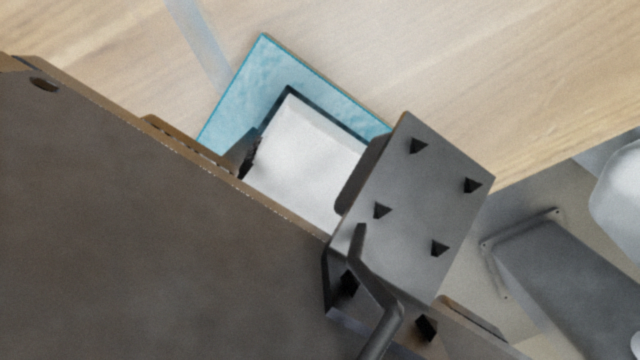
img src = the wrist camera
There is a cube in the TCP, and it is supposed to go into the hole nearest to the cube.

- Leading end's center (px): (305, 170)
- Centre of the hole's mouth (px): (303, 165)
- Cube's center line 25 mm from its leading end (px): (306, 183)
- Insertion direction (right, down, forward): [-0.05, -0.38, 0.93]
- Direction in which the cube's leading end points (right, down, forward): [-0.07, -0.30, 0.95]
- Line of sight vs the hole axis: 19.8°
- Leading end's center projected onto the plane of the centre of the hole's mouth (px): (305, 165)
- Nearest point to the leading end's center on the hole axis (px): (303, 170)
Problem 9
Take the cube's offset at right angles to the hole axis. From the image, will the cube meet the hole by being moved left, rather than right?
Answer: Yes
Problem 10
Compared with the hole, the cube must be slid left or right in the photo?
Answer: Left
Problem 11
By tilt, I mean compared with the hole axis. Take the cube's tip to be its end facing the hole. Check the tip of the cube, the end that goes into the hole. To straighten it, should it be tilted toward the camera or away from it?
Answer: Toward the camera
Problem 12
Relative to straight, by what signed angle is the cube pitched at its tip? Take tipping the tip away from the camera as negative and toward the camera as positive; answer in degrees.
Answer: -4.4°
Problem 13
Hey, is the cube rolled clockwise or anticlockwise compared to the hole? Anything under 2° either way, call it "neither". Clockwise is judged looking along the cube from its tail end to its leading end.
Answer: neither
